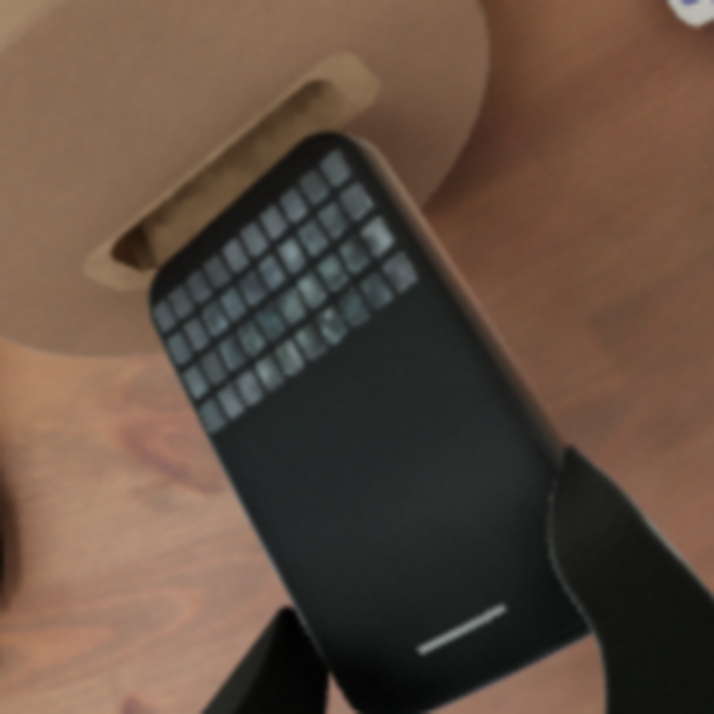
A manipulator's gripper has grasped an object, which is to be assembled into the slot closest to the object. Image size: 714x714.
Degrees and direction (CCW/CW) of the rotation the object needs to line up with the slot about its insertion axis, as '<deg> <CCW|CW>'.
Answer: 9.7 CW
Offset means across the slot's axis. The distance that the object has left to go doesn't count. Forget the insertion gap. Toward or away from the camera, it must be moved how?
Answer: Away from the camera
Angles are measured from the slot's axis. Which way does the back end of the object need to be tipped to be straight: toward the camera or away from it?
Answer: The back end needs to be tipped toward the camera.
